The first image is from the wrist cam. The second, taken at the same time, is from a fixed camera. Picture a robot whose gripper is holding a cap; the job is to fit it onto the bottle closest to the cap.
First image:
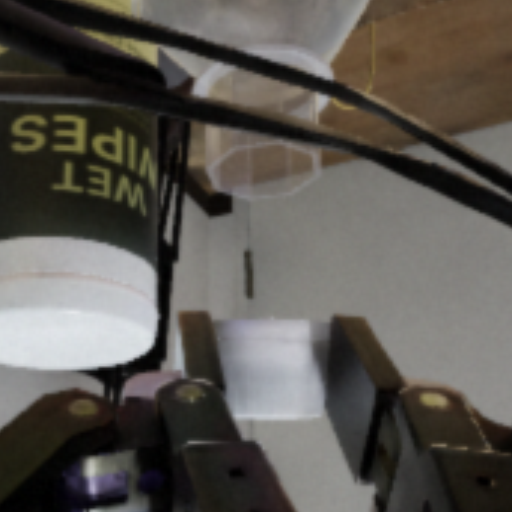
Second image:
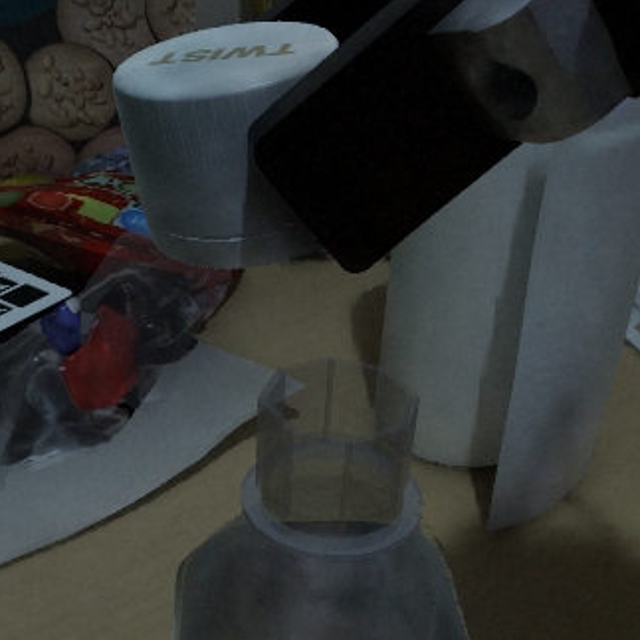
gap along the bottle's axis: 32.3 mm
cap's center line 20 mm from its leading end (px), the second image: [229, 67]
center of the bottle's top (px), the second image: [340, 397]
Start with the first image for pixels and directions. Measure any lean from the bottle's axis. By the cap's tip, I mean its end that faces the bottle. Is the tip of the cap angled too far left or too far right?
Too far right
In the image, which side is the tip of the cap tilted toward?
Right
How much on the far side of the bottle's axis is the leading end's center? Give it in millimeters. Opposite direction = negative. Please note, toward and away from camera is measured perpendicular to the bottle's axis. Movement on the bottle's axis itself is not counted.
+13.3
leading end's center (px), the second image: [263, 212]
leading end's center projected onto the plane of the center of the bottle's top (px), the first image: [257, 200]
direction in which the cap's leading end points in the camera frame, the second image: [0.11, 0.77, 0.62]
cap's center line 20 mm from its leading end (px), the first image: [259, 408]
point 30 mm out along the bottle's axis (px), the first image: [267, 295]
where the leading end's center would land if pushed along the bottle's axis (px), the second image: [259, 404]
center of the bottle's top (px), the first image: [264, 172]
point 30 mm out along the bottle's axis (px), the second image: [353, 225]
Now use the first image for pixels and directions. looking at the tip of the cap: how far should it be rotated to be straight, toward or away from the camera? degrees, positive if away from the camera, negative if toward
+14°
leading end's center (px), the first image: [260, 324]
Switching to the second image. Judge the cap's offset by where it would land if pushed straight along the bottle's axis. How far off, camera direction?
3.4 mm too close to the camera.
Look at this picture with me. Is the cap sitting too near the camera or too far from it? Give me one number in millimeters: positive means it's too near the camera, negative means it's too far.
+3.4 mm
